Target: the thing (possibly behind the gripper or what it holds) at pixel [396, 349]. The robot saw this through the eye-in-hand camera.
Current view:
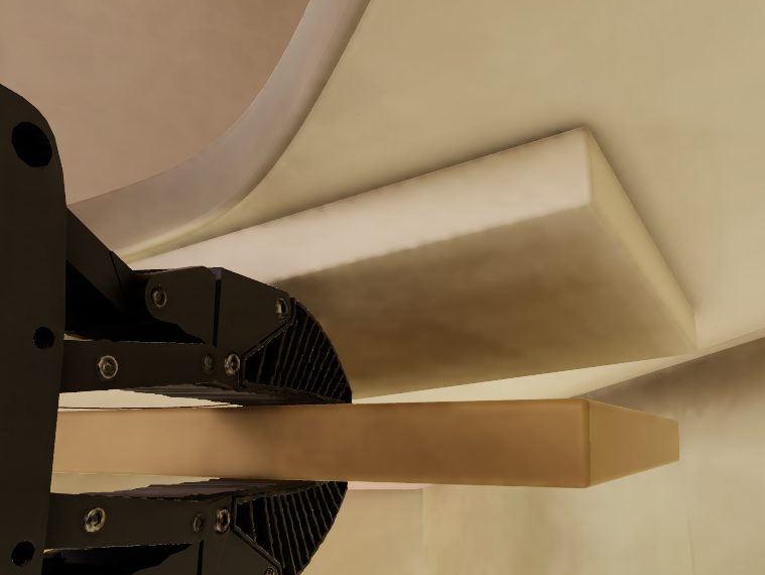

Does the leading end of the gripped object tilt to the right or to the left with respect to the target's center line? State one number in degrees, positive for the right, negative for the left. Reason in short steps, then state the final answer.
Leading end at (373, 416)
10 mm back along its center line: (373, 443)
If it were straight, that would be at (373, 443)
The difference has a component of 0.3 px to the left
At about 2.76 px/mm, that's 0.3 / 2.76 = 0.1 mm
Its rear end leans asin(0.1 / 10) = 1° that way, so its leading end points to the right
Answer: 1

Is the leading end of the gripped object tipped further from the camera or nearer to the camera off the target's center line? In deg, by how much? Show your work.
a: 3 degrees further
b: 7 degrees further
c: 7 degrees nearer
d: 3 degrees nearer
If it were straight, the gripped object would be seen about 81° from end-on
It's seen about 88° from end-on
Its rear end leans 88 - 81 = 7° further from the camera, so its leading end points nearer to the camera
Answer: c

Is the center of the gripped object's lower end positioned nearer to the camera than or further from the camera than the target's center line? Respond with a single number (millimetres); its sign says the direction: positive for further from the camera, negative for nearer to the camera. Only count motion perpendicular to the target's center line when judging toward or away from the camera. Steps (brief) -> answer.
Leading end at (373, 416), target at (396, 349)
Gap along the axis ≈ 29.0 mm
Pushed straight on, it lands at (375, 342)
Its miss has a component of 6.1 px nearer to the camera
Scale that way ≈ 0.69 px/mm
Offset = 6.1 / 0.69 = 8.8 mm
Answer: -8.8

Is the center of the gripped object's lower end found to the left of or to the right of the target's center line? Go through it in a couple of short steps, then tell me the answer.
Leading end at (373, 416), target at (396, 349)
Gap along the axis ≈ 29.0 mm
Pushed straight on, it lands at (375, 342)
Its miss has a component of 20.6 px to the left
Scale that way ≈ 2.59 px/mm
Offset = 20.6 / 2.59 = 8.0 mm
Answer: Left

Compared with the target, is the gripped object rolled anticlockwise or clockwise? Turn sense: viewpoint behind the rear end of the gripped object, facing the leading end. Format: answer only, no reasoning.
Clockwise
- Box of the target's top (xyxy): [22, 200, 699, 405]
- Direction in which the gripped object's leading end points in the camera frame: [0.00, -0.99, 0.12]
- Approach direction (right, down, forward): [-0.04, -0.97, 0.24]
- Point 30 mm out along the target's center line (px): (395, 423)
